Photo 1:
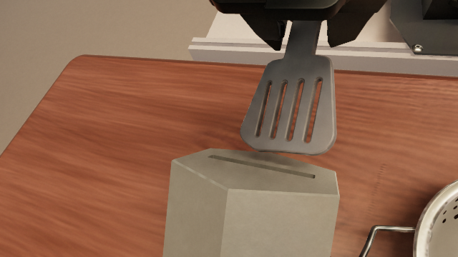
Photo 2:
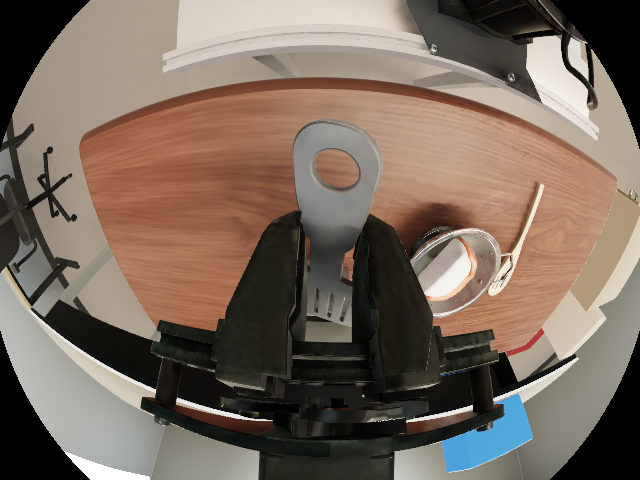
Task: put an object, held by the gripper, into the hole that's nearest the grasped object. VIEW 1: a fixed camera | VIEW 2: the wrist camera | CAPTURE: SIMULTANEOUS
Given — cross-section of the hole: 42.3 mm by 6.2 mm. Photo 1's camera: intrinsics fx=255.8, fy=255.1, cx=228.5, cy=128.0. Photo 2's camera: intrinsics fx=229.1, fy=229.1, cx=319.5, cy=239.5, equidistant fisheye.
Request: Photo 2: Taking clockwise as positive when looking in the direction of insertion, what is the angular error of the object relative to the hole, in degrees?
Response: 20°
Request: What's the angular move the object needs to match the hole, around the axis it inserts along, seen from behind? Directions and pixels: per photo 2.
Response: 20 degrees counterclockwise
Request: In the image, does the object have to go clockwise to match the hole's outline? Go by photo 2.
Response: No.
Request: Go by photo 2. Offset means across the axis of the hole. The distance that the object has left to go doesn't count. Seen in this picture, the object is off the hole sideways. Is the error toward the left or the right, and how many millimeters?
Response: Toward the right, 7.1 mm
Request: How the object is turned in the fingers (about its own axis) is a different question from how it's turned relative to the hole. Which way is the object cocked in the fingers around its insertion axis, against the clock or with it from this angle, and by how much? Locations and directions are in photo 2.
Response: With the clock, 20°
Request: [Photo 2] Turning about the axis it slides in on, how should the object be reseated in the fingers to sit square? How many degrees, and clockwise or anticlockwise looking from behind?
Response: 20 degrees anticlockwise
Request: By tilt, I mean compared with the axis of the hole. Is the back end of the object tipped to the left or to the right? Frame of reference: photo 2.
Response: right
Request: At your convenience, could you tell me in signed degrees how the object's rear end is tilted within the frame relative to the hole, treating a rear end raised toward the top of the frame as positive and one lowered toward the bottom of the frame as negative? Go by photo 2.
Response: +19°
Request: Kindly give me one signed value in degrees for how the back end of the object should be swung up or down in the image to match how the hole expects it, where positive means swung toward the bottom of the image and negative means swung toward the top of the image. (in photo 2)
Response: +19°
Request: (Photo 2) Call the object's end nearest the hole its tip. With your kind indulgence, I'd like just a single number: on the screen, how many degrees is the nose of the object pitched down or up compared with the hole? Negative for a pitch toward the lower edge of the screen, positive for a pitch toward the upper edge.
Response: -19°
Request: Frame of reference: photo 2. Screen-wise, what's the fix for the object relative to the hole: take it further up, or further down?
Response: Take it further up on the screen.
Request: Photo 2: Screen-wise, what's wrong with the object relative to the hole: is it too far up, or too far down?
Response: It's too far down on the screen.
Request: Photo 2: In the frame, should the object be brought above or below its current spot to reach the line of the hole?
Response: Above
